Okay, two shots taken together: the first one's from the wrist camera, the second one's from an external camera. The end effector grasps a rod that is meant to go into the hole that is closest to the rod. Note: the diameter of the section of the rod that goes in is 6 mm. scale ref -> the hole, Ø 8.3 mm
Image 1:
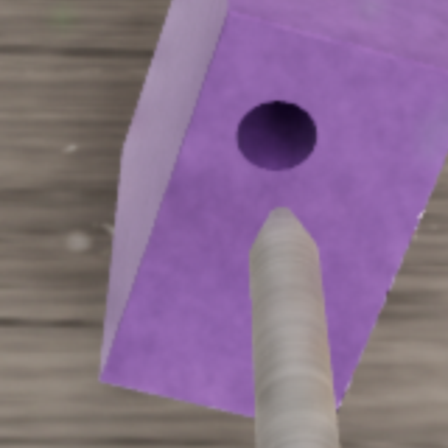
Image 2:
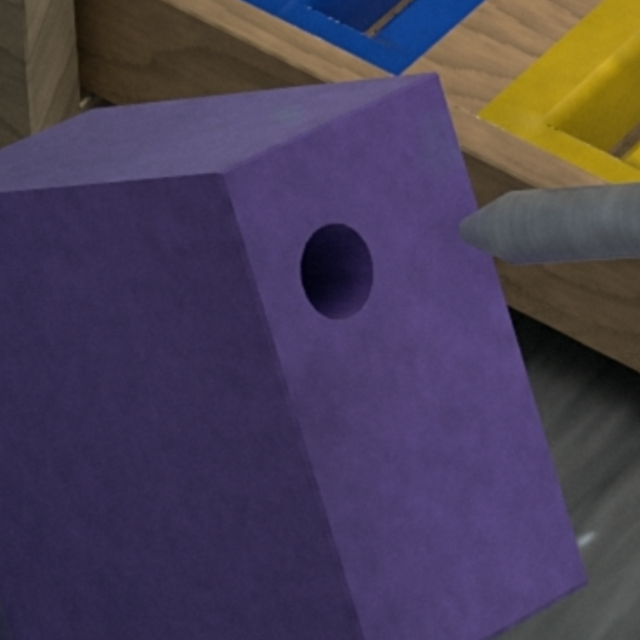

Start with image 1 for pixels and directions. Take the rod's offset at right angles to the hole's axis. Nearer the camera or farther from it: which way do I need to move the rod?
Farther from it.
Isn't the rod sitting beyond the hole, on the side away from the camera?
No
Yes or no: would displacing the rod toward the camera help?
No
